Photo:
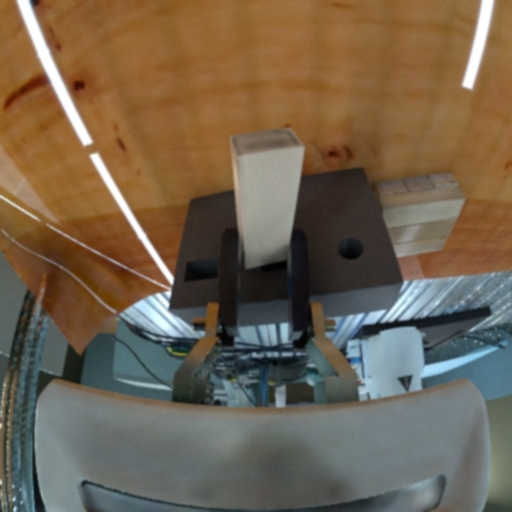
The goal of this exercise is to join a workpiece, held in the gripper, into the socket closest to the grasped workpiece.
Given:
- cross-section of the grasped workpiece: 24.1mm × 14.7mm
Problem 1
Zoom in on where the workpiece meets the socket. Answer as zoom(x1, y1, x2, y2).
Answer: zoom(130, 90, 320, 280)
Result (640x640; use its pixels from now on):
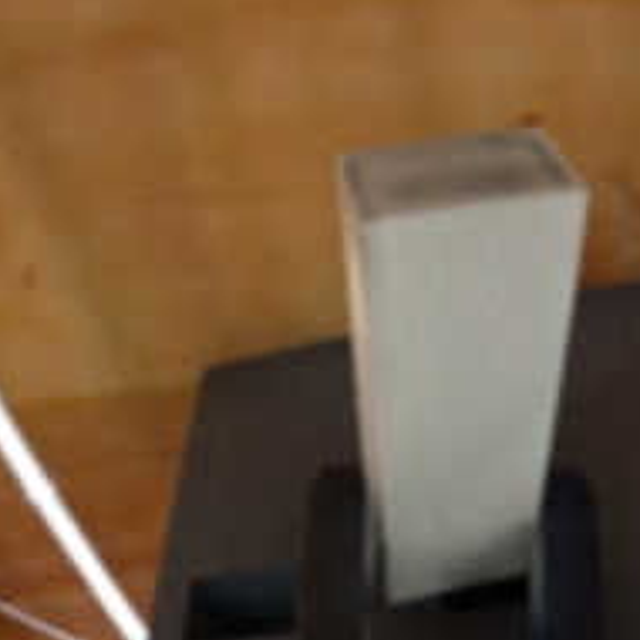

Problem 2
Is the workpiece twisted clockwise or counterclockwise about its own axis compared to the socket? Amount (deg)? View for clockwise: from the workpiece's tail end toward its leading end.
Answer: 16 deg counterclockwise

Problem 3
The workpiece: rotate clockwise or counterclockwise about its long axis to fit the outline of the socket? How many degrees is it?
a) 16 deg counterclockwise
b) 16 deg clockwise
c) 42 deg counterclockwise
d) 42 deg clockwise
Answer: b

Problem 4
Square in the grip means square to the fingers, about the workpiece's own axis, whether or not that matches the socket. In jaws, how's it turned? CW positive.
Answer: -14°

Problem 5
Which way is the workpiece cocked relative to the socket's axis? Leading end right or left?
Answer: Left

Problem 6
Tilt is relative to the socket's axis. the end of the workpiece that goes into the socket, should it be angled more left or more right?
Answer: right

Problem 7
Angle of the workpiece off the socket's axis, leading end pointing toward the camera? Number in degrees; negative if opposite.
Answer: -6

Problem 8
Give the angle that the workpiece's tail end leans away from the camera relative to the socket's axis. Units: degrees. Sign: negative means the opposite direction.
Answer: -6

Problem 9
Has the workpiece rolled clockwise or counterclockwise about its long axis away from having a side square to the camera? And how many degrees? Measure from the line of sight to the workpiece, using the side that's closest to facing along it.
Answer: 18 deg counterclockwise

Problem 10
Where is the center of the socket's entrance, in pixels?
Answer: [480, 571]

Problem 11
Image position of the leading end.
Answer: [448, 552]

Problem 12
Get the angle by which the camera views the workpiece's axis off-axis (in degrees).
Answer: 33

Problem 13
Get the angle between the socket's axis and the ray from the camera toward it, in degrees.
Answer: 35

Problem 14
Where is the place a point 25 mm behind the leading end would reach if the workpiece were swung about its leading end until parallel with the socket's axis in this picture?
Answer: [406, 460]

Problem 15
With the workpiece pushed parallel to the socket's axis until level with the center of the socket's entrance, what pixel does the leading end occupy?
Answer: [459, 578]

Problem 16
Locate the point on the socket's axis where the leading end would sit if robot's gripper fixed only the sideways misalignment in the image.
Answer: [469, 545]
